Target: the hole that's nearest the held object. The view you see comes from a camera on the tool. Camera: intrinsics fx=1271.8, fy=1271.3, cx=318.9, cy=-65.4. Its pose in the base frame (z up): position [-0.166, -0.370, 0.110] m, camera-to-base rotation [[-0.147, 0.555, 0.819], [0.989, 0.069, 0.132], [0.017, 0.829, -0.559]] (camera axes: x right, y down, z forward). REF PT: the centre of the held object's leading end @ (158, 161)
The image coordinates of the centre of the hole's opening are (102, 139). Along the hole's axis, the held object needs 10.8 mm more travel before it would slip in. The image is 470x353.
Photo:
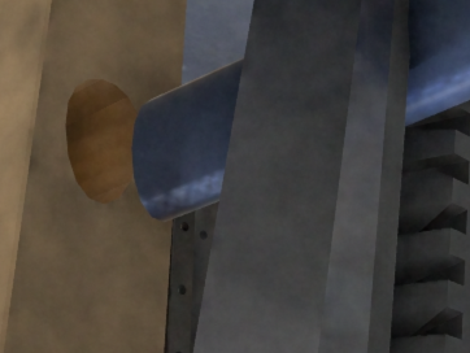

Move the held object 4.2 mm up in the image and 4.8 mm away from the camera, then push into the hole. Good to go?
Yes. It's already straight, so go ahead.
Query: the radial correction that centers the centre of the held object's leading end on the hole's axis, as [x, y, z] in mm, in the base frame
[0.9, 1.1, -6.2]
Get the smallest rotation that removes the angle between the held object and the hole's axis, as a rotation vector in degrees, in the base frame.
[-1, -1, 0]
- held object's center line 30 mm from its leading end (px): (397, 61)
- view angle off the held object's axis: 45 deg
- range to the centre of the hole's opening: 13.7 cm
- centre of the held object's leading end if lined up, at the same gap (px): (172, 107)
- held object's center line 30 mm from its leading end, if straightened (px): (398, 57)
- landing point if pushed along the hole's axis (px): (87, 191)
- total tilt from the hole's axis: 1 deg
